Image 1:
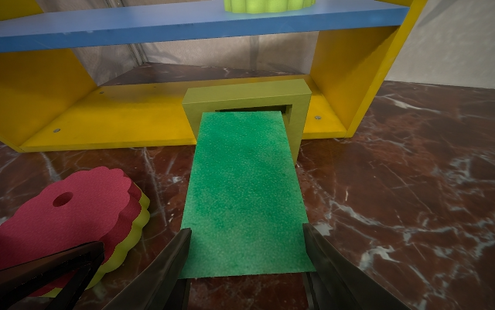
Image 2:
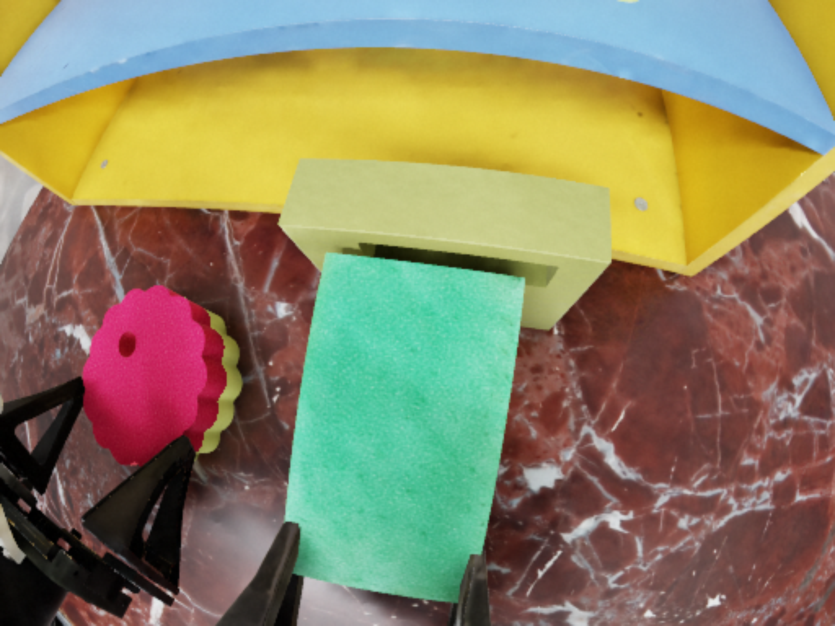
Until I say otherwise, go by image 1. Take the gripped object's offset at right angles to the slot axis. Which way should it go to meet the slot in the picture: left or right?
Right
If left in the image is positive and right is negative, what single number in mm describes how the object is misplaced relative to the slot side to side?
+11.1 mm
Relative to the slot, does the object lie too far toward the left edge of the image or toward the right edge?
It lies too far toward the left edge.
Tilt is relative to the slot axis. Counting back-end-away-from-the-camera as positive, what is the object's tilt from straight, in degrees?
6 degrees
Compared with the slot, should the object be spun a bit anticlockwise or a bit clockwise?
anticlockwise
